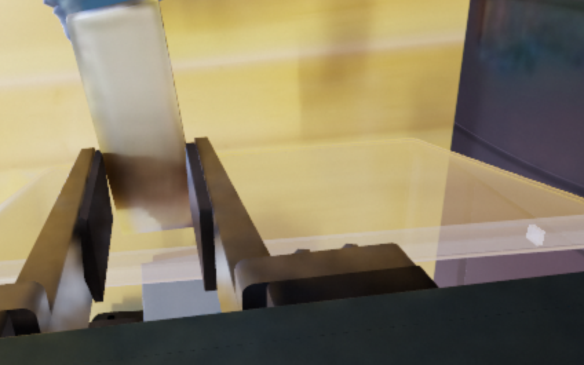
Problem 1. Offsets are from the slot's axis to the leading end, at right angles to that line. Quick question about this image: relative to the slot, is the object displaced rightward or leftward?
It's displaced rightward.
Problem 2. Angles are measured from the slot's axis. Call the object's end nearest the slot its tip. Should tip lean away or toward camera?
away
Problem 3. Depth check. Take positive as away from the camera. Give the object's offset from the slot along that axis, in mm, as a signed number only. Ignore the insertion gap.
-3.4
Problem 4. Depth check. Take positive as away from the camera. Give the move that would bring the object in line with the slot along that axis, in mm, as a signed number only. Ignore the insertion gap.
+3.4
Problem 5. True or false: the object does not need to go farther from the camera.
False
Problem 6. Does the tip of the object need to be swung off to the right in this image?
Yes.
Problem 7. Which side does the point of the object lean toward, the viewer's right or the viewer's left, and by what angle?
The viewer's left, 4.6°
